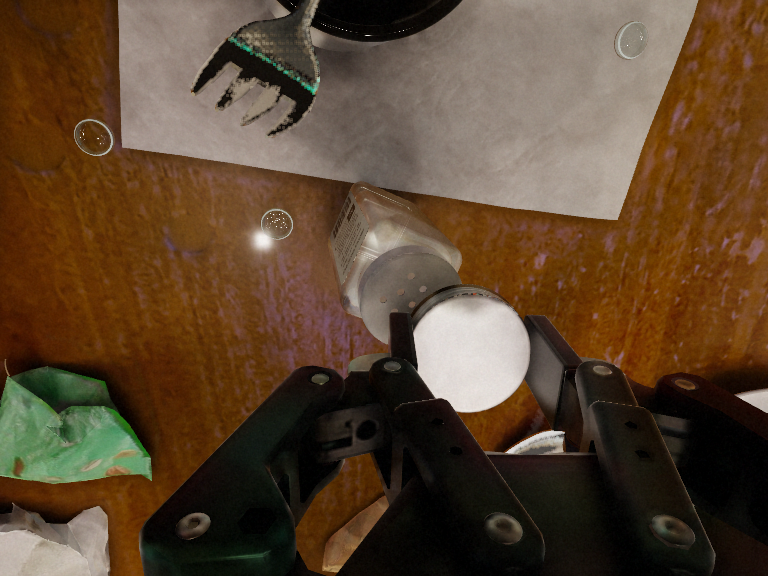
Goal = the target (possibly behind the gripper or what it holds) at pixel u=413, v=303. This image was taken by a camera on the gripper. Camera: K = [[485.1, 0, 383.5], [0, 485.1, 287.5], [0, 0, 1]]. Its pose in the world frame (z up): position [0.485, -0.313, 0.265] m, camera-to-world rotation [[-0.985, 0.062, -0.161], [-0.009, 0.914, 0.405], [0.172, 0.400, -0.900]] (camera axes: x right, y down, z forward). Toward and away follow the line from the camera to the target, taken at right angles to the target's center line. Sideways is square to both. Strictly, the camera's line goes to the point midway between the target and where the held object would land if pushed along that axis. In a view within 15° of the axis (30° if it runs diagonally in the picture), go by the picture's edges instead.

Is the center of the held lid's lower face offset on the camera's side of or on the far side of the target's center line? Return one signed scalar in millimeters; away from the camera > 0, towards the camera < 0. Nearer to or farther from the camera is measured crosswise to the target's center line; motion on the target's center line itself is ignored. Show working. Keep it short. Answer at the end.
Leading end at [462, 343], target at [413, 303]
Gap along the axis ≈ 17.6 mm
Pushed straight on, it lands at [448, 321]
Its miss has a component of 33.2 px away from the camera
Scale that way ≈ 2.24 px/mm
Offset = 33.2 / 2.24 = 14.8 mm
=> +14.8
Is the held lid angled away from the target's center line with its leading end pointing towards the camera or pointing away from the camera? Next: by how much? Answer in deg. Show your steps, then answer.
If it were straight, the held lid would be seen about 36° from end-on
It's seen about 19° from end-on
Its back end leans 36 - 19 = 17° towards the camera, so its leading end points away from the camera
=> 17° away
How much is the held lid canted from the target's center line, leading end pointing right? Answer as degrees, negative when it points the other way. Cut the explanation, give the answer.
0
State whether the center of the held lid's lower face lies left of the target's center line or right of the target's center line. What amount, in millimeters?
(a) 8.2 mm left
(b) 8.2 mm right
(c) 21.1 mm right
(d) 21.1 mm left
b
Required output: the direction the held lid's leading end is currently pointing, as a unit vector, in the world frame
[-0.15, 0.24, -0.96]
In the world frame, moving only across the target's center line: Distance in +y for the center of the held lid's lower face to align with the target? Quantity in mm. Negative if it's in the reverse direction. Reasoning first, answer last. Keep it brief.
Move right ≈ -8.2 mm, along [-0.87, -0.49, 0.00]
Move away from the camera ≈ -14.8 mm, along [-0.49, 0.87, 0.00]
y: -8.2 × -0.49 + -14.8 × 0.87 = -8.9 mm
=> -8.9
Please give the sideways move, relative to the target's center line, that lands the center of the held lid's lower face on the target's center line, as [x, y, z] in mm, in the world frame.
[14.4, -8.9, 0.0]
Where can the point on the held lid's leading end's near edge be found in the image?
[433, 292]
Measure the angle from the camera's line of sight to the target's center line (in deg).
29
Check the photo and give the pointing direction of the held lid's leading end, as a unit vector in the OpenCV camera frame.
[-0.02, -0.17, 0.99]
